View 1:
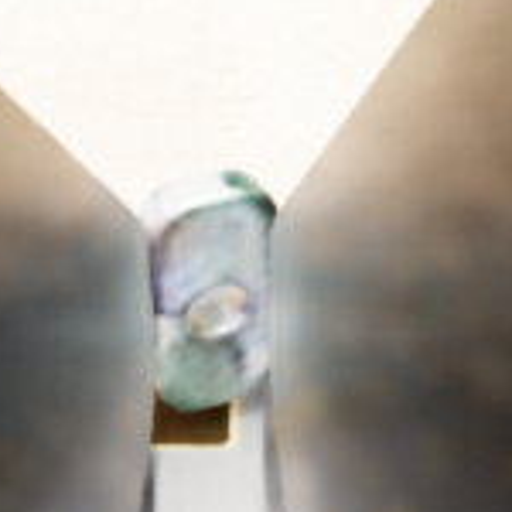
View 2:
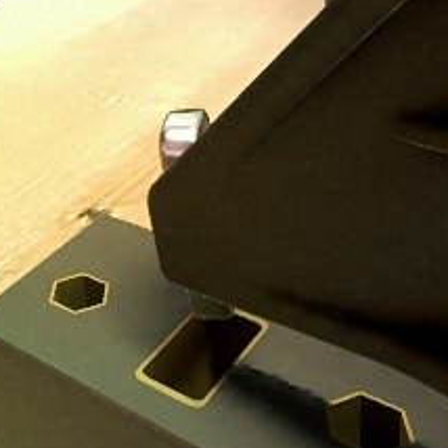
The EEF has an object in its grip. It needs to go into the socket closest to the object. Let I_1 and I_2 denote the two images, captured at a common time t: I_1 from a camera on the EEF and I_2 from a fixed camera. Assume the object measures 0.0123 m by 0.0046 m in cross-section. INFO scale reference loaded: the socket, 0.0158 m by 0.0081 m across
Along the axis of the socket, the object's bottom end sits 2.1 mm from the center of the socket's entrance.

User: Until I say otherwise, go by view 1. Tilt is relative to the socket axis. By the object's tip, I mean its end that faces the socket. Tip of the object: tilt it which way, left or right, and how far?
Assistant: 1.9° to the right
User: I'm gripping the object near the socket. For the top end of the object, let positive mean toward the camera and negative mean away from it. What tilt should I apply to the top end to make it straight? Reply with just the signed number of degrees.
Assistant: 8.3
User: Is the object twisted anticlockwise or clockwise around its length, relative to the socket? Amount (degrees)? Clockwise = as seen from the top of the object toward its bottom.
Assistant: 23.8° anticlockwise
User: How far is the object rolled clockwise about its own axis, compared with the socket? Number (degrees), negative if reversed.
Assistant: -23.8
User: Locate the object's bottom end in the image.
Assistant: (213, 392)
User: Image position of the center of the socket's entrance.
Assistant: (155, 413)
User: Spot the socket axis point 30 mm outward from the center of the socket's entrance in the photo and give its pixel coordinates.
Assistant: (124, 201)
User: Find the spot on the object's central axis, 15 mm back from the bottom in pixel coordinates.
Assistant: (209, 279)
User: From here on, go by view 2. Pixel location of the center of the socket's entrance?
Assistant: (203, 348)
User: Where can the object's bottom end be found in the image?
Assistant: (218, 303)
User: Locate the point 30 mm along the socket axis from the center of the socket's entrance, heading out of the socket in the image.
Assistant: (189, 128)
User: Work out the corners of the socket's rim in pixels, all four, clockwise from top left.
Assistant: (206, 301), (265, 325), (199, 403), (138, 372)
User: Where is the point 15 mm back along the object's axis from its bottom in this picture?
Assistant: (197, 196)
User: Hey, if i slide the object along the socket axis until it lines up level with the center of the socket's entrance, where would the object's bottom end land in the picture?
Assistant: (218, 317)
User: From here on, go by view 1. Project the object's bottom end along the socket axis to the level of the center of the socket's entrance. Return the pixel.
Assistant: (214, 404)
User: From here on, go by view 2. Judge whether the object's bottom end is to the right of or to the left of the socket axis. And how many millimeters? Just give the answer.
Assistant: 2.1 mm right
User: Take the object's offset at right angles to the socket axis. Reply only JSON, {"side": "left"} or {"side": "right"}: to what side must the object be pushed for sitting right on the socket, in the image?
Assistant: {"side": "left"}
